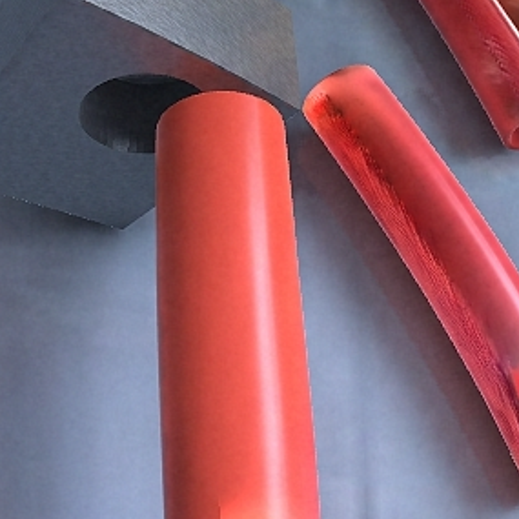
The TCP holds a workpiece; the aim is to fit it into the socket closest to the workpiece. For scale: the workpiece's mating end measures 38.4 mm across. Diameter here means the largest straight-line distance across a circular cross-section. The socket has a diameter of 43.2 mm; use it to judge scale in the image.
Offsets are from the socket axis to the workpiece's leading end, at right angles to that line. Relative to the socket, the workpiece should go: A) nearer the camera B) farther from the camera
B

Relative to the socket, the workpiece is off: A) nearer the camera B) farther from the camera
A

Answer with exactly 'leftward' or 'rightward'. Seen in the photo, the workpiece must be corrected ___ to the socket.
leftward

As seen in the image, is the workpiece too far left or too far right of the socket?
Too far right
